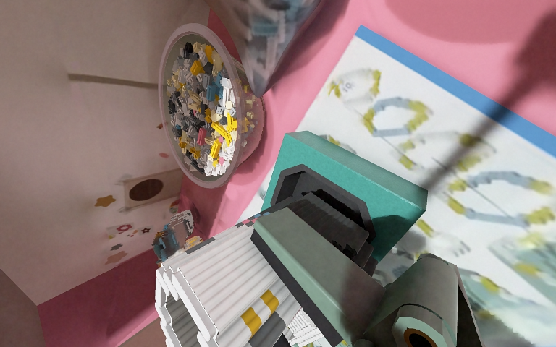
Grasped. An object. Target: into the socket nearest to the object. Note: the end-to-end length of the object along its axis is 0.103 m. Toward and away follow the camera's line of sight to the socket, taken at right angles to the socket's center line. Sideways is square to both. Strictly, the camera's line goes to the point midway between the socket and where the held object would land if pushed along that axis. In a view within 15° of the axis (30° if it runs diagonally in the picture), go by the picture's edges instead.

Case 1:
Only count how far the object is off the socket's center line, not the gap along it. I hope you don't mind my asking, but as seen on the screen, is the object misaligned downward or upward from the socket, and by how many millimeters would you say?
Downward, 17.3 mm

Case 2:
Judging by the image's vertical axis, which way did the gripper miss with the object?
Down

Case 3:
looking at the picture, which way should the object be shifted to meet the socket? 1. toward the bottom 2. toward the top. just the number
2

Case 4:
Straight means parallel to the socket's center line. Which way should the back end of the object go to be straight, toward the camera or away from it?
Away from the camera, by 3°.

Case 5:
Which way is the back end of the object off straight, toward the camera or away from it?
Toward the camera, by 3°.

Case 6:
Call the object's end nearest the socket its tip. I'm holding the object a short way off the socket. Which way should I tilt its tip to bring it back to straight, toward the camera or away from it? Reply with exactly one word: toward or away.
toward
